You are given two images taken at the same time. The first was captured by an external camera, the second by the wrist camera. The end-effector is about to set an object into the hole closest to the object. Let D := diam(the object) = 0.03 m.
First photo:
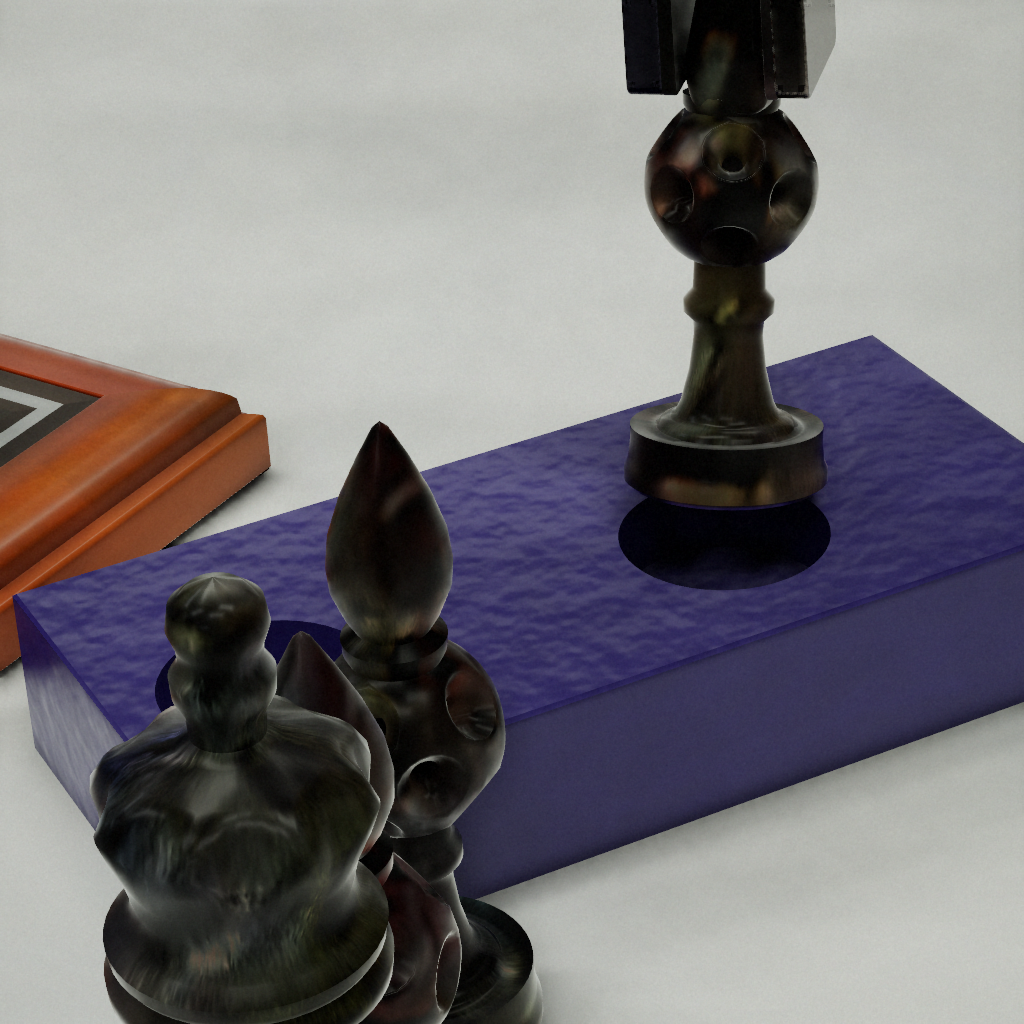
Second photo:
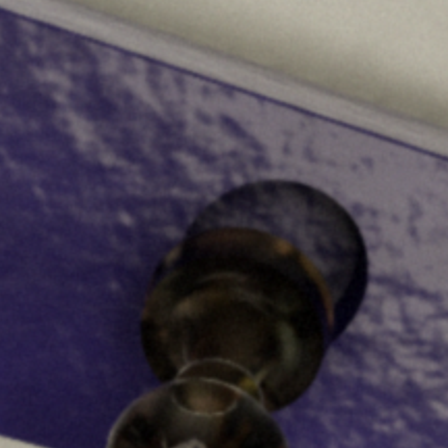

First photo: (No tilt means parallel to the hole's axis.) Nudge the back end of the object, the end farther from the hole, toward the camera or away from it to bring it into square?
Toward the camera
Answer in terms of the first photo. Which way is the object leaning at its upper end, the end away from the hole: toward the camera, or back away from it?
Back away from it
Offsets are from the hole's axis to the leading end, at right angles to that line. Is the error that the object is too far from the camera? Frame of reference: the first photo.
Yes
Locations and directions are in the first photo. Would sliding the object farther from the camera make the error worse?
Yes
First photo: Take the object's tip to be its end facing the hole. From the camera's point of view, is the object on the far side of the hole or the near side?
The far side
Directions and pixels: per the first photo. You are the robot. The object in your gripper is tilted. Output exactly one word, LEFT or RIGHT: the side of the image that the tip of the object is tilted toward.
LEFT
